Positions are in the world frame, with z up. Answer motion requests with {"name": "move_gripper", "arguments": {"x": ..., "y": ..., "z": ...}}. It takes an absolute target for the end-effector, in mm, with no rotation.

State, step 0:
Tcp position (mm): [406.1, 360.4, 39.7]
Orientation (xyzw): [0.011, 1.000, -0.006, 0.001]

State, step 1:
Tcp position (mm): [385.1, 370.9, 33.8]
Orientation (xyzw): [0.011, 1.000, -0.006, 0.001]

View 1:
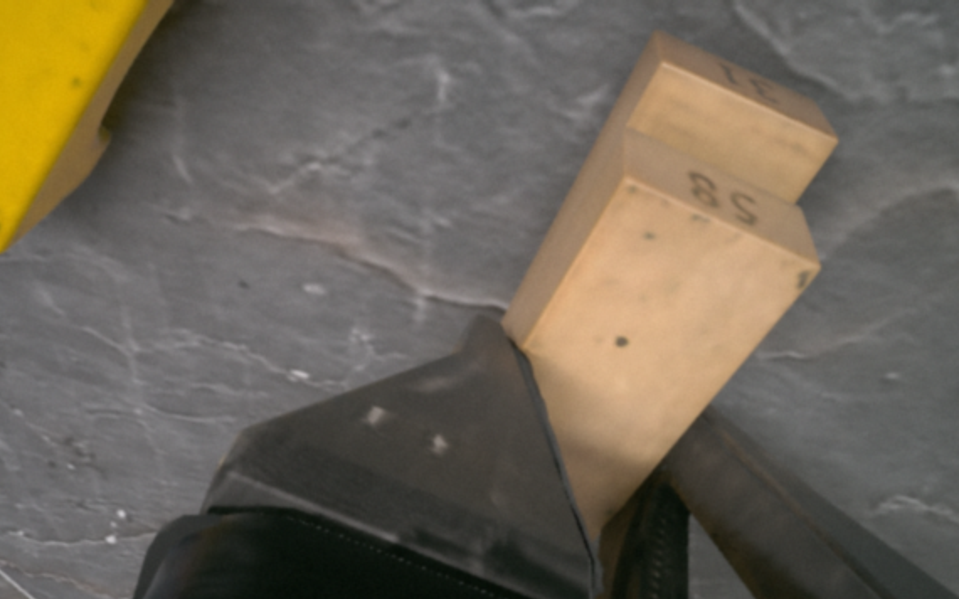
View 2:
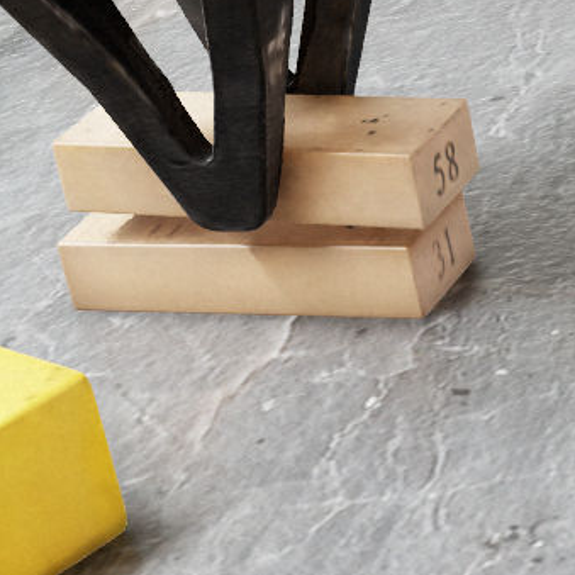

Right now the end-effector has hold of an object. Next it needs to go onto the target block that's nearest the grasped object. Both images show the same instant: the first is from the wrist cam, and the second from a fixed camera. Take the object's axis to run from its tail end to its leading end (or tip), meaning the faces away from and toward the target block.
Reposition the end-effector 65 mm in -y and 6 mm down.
{"name": "move_gripper", "arguments": {"x": 385.1, "y": 305.9, "z": 27.8}}

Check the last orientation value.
[0.011, 1.000, -0.006, 0.001]
